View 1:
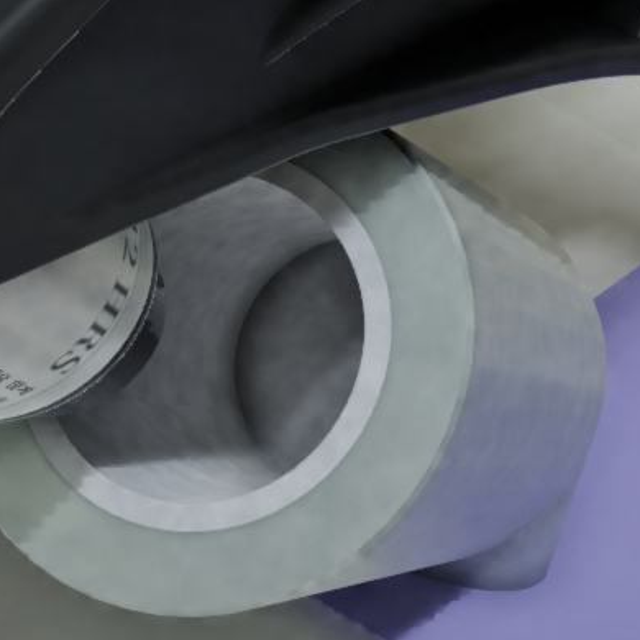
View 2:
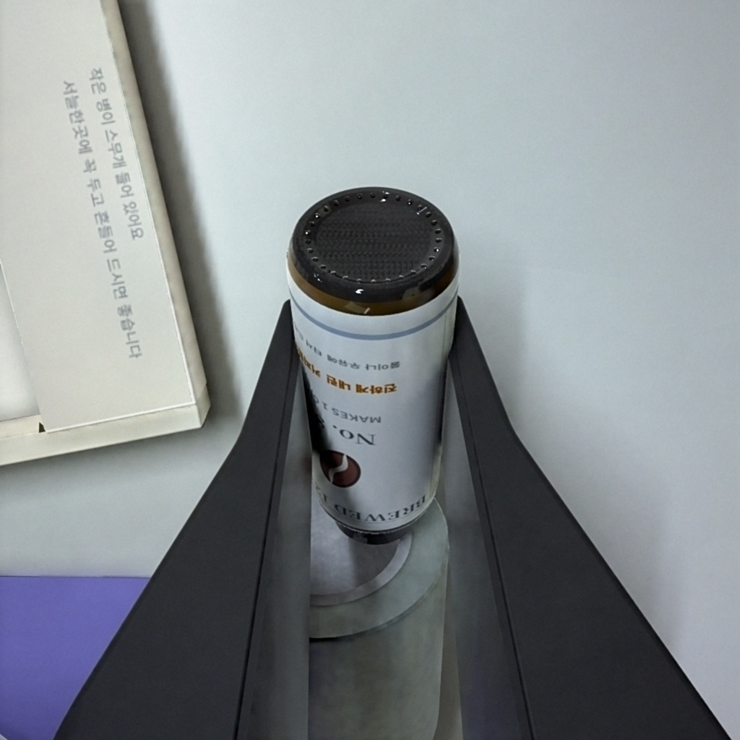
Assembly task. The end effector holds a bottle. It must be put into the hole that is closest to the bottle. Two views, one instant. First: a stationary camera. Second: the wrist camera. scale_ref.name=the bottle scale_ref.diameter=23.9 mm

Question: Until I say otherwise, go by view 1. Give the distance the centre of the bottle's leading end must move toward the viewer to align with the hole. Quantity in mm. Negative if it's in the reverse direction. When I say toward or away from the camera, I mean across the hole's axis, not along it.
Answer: 10.8

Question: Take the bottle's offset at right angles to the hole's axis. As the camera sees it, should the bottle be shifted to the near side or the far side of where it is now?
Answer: the near side

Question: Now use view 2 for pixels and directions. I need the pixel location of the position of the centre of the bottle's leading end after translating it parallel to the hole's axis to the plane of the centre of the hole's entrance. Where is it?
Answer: (375, 518)

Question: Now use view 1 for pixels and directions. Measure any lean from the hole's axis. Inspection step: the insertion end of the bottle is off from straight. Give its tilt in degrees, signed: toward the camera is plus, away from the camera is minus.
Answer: -3.7°

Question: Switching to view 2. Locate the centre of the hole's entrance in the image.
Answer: (325, 533)

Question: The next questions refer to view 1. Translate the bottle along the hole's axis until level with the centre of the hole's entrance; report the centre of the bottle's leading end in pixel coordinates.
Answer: (86, 321)

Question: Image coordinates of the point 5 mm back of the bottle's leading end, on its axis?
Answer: (36, 299)

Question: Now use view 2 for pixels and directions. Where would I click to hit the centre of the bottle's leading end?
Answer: (375, 504)

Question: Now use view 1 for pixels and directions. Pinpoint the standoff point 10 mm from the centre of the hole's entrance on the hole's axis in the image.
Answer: (145, 325)

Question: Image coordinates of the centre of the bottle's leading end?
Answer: (62, 317)

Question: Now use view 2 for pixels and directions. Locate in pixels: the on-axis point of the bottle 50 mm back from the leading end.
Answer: (374, 336)

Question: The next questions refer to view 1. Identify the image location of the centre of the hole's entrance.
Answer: (201, 335)

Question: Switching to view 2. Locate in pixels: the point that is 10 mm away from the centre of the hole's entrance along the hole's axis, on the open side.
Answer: (322, 497)

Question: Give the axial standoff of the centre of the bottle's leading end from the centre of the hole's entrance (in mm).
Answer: 3.8 mm

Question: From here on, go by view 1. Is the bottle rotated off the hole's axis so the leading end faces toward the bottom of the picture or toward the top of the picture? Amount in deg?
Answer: Down, 12.5°

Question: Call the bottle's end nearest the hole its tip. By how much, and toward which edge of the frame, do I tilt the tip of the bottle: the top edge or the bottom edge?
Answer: 12.5° toward the top edge

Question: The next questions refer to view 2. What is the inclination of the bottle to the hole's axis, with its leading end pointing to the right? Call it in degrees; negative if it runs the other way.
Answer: 0.2
